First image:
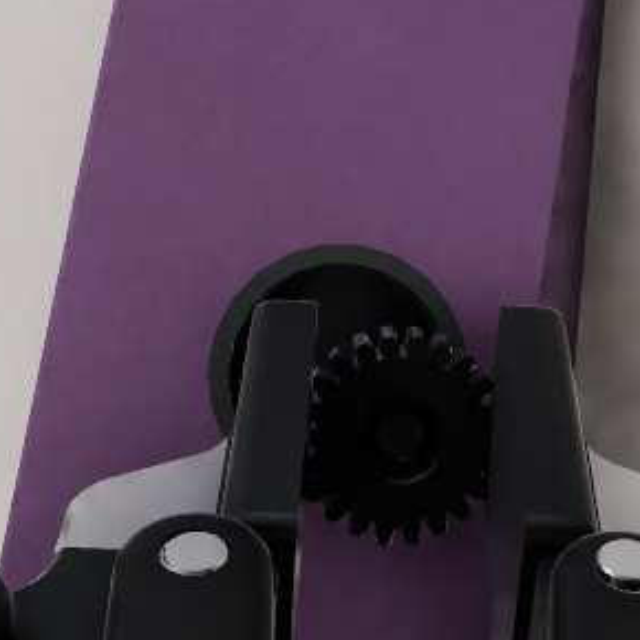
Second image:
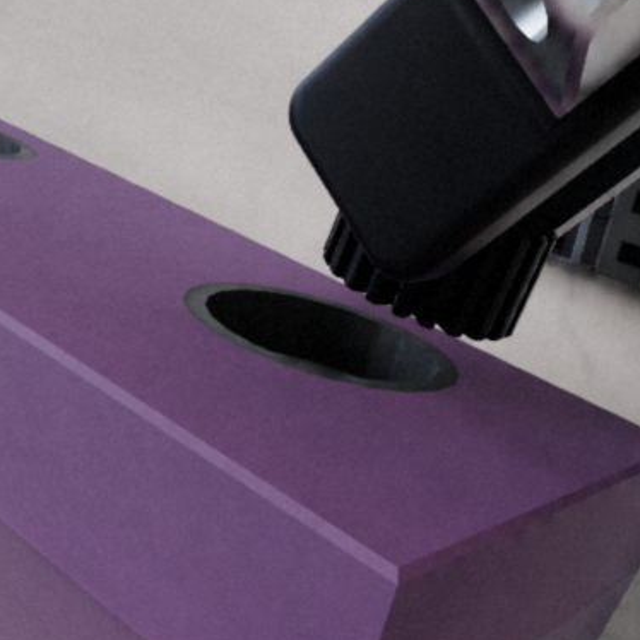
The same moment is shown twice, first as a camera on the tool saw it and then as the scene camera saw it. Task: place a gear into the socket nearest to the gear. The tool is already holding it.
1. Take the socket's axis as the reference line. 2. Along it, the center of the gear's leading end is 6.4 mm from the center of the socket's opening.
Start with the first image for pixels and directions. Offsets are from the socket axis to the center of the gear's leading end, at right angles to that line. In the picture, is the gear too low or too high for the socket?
It's too low in the picture.
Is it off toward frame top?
No
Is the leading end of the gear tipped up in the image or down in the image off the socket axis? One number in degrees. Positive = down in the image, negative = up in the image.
-7
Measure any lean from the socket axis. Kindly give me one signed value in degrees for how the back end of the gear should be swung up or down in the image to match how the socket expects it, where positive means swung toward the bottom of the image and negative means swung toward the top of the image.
-7°
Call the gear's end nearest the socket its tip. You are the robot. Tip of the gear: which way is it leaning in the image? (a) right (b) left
a
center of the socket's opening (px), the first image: (339, 372)
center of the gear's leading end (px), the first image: (397, 425)
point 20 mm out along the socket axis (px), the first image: (348, 365)
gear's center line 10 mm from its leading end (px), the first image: (400, 436)
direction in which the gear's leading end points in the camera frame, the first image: [-0.11, 0.06, 0.99]
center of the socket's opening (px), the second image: (325, 332)
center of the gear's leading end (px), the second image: (418, 292)
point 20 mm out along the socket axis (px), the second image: (383, 146)
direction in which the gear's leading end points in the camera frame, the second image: [-0.39, 0.89, 0.25]
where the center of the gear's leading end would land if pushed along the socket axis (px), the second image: (399, 348)
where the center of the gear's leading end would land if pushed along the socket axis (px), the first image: (392, 426)
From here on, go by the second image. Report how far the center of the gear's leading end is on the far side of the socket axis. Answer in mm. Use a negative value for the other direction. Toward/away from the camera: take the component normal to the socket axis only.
+3
